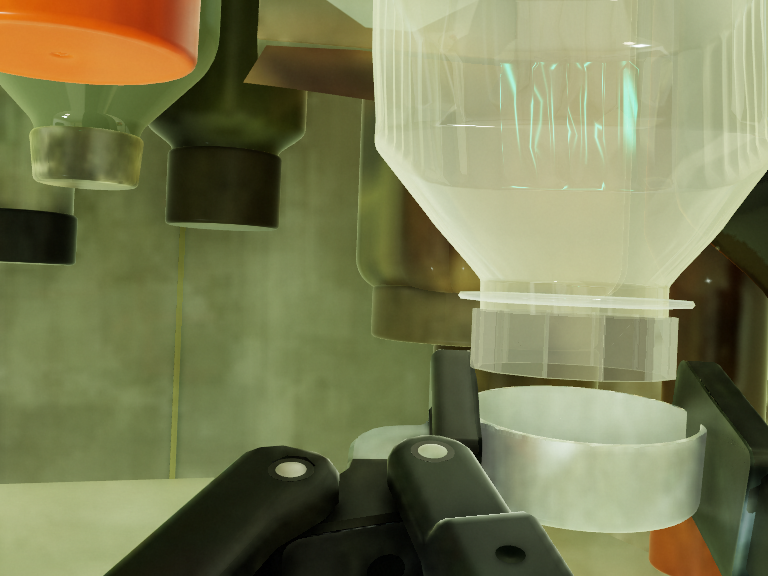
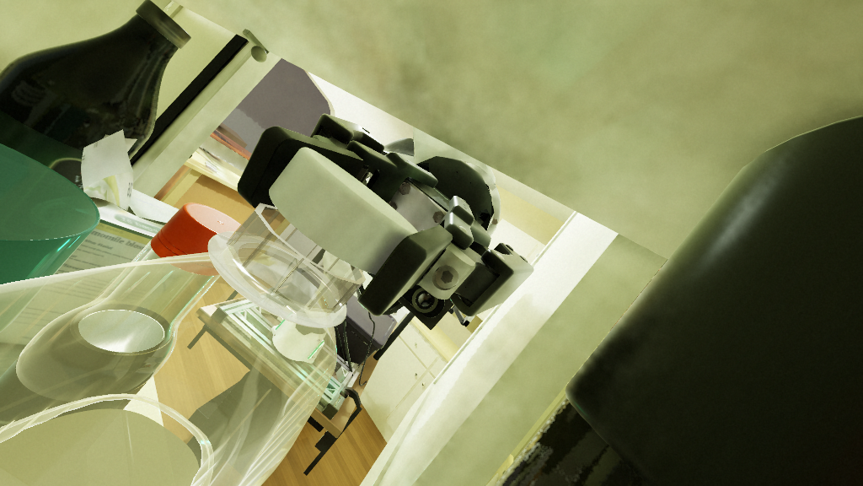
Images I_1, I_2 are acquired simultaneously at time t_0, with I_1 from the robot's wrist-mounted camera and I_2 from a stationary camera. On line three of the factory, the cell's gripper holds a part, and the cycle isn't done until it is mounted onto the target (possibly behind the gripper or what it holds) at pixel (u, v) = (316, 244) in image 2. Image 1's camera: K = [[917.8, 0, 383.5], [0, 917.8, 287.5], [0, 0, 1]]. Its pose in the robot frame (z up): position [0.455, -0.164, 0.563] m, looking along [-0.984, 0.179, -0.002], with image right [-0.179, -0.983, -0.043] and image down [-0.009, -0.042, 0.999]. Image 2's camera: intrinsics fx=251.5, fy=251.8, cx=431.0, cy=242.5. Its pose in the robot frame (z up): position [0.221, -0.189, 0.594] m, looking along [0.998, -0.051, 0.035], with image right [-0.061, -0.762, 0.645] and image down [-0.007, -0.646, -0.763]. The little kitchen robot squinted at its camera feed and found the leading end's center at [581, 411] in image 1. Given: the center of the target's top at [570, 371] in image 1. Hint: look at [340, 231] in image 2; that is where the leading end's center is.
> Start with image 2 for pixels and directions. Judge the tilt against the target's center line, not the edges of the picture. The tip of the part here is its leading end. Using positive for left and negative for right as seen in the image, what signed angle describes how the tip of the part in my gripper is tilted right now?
-2.9°
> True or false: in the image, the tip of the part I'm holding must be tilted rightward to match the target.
False
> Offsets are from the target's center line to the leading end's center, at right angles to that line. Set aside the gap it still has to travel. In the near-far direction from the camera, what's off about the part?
It's too far from the camera.
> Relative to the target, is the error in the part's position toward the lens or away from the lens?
Away from the lens
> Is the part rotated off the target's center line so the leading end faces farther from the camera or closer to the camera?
Farther
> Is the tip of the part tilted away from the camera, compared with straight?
Yes
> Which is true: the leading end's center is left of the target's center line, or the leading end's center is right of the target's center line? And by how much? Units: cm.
Right, 0.3 cm
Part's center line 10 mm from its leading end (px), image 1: [577, 469]
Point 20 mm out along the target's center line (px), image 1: [565, 487]
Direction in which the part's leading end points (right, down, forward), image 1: [0.04, -0.99, -0.11]
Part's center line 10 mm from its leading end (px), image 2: [360, 204]
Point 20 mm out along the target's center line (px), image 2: [362, 190]
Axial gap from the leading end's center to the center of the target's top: 0.7 cm
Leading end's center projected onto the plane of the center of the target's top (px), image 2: [325, 248]
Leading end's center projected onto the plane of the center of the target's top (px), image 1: [583, 372]
